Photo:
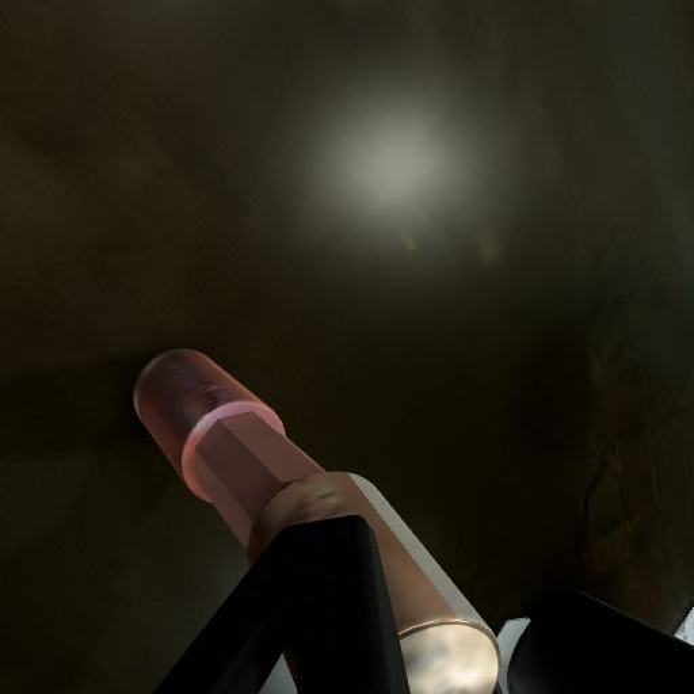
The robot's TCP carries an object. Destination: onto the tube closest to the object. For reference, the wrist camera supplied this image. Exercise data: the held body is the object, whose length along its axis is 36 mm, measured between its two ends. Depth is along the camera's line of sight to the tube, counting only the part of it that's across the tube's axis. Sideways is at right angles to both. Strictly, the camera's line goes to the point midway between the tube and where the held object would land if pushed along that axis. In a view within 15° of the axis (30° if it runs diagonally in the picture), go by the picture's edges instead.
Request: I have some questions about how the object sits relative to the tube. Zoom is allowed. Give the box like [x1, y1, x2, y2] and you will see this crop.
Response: [220, 400, 470, 650]
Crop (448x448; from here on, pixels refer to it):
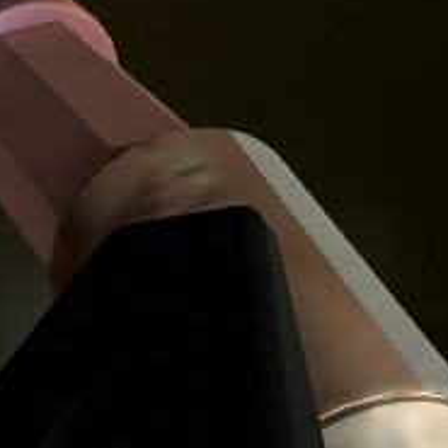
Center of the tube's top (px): (150, 224)
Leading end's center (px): (176, 241)
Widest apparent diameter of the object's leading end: 270 px
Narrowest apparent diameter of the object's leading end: 200 px
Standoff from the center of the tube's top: 4 mm
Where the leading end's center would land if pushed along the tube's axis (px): (155, 219)
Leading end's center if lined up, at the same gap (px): (171, 246)

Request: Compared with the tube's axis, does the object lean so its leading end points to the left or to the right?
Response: Right

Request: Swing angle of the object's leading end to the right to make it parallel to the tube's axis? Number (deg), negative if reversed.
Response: -9

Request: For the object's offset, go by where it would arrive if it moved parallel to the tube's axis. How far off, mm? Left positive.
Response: -1 mm

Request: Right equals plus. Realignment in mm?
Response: -1 mm
